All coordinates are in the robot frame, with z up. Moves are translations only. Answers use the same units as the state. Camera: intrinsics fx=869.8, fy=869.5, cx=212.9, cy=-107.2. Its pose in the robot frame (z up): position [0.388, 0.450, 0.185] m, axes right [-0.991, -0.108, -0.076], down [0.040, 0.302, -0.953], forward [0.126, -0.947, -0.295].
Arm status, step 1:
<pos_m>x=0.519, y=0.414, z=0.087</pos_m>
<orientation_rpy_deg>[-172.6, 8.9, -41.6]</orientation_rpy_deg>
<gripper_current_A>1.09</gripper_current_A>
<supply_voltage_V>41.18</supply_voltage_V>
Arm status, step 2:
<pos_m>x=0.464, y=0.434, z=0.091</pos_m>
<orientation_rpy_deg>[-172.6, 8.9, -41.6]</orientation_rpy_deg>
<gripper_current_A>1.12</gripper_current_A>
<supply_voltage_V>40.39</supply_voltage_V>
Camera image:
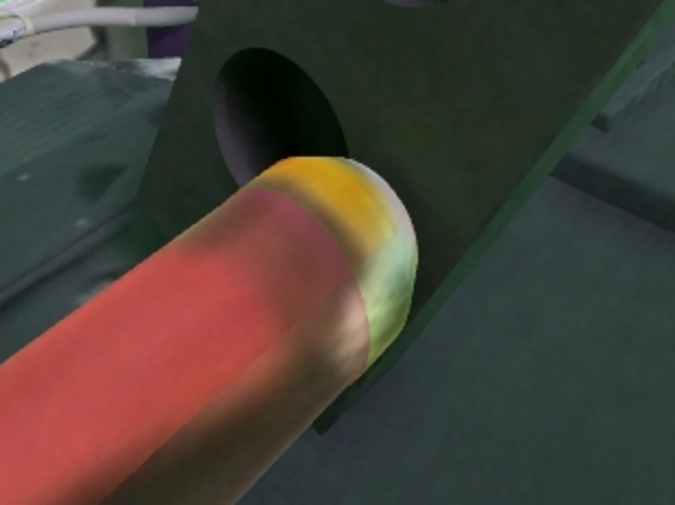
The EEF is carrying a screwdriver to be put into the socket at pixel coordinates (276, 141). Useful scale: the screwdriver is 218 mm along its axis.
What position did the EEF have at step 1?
x=0.519, y=0.414, z=0.087
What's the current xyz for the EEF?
x=0.464, y=0.434, z=0.091
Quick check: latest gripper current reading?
1.12 A
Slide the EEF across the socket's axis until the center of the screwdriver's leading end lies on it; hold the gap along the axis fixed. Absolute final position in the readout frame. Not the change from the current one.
x=0.477, y=0.422, z=0.097
